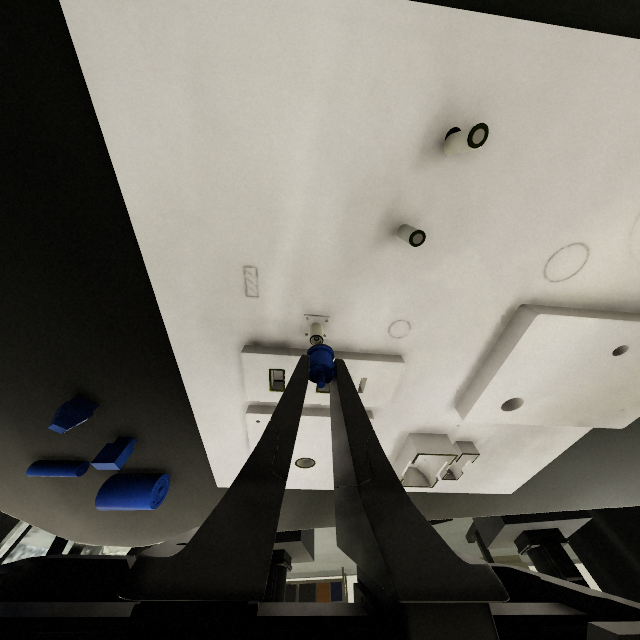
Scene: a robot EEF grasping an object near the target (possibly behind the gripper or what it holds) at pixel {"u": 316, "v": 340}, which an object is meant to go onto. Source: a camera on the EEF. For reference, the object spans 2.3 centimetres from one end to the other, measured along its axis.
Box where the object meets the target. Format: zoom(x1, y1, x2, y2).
zoom(260, 310, 360, 410)
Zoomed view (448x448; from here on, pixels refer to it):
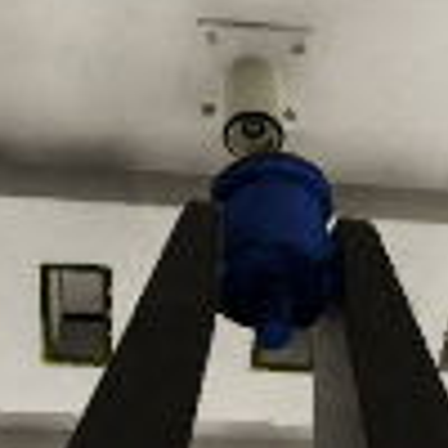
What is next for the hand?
Shift the object 2.1 mm left and 3.3 mm away from the camera. Then push it straight on.
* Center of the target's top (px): (253, 138)
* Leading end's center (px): (270, 195)
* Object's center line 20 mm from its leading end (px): (274, 320)
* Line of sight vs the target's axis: 37 deg
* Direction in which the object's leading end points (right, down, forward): [-0.02, -0.51, 0.86]
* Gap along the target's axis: 16.1 mm
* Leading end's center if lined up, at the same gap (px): (253, 216)
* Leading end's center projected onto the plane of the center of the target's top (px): (267, 118)
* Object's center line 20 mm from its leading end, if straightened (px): (273, 321)
